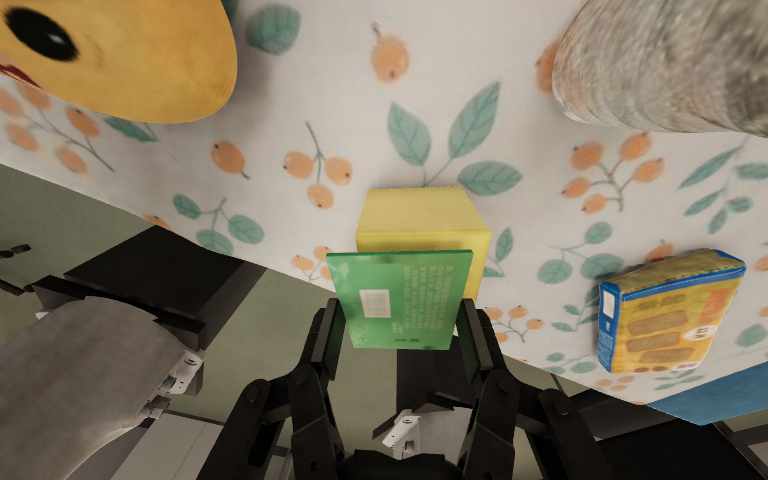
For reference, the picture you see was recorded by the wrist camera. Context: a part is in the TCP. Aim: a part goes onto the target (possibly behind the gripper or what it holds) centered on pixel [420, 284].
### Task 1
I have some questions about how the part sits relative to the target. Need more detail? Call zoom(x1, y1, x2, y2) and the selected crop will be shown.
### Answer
zoom(280, 150, 570, 440)
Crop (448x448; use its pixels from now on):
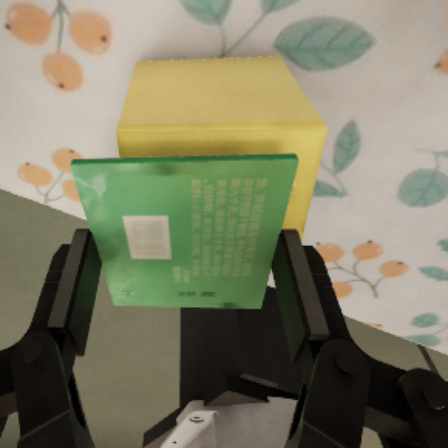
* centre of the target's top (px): (216, 207)
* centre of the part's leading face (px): (183, 244)
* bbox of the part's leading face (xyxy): [69, 152, 296, 302]
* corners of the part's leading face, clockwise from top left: (69, 156), (296, 152), (259, 302), (115, 299)
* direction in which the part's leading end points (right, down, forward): [0.05, -0.64, 0.76]
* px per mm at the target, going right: 2.6
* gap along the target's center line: 8.0 mm
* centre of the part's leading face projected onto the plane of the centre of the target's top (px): (183, 228)
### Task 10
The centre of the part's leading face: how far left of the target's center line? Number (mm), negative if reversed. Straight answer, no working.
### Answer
13.3
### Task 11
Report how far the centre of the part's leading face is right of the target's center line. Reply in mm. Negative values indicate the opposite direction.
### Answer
-13.3
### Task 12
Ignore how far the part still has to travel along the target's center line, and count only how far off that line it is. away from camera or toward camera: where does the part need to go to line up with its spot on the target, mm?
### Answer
toward camera, 11.2 mm
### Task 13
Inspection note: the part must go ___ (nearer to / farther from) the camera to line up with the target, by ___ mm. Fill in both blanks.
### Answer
Nearer to, 11.2 mm
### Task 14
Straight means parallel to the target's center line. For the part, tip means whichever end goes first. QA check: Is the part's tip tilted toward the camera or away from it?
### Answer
The tip is tilted 7° toward the camera.
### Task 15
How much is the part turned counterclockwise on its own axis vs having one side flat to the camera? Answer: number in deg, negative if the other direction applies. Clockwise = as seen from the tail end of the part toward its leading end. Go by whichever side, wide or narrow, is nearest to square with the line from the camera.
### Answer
2
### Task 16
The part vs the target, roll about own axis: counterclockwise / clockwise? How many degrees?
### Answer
0 degrees
